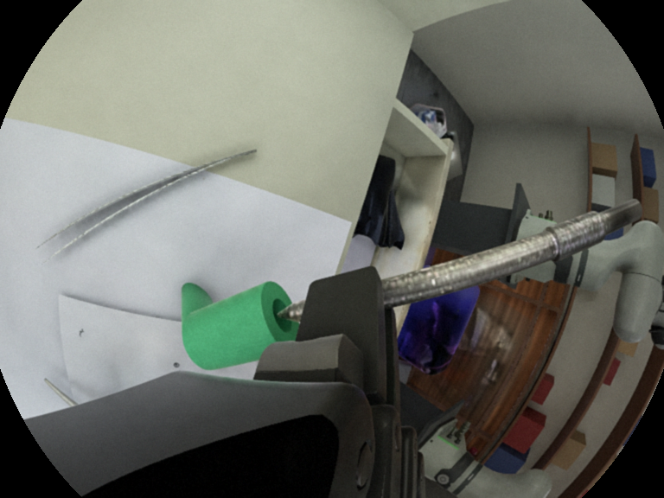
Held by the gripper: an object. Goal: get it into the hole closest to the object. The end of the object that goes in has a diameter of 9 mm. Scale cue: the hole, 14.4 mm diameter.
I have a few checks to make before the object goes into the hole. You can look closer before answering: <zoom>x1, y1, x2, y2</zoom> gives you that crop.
<zoom>220, 250, 320, 350</zoom>
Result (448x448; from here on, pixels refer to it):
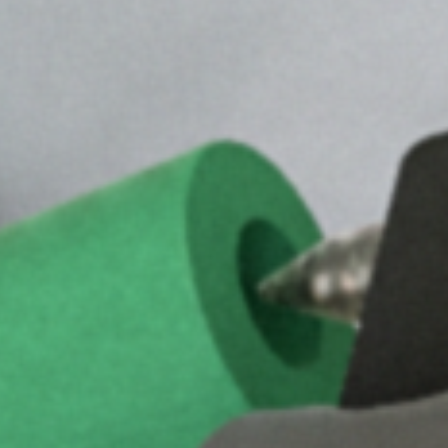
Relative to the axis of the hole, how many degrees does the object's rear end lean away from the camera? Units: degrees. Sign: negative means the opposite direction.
-7.4
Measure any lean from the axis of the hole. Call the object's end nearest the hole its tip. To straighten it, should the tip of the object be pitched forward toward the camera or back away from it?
The tip should be pitched forward toward the camera.
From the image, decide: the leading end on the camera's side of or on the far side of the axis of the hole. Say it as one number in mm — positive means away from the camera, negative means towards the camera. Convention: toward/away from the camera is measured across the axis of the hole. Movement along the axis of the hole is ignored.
-8.9
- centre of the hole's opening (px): (281, 293)
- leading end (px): (261, 292)
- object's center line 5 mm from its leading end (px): (313, 283)
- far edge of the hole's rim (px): (312, 282)
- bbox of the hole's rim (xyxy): [237, 218, 322, 370]
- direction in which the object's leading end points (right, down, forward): [-0.92, 0.26, 0.31]
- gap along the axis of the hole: 2.7 mm
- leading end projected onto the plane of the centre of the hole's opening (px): (234, 301)
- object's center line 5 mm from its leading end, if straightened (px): (314, 274)
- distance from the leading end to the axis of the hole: 9.0 mm
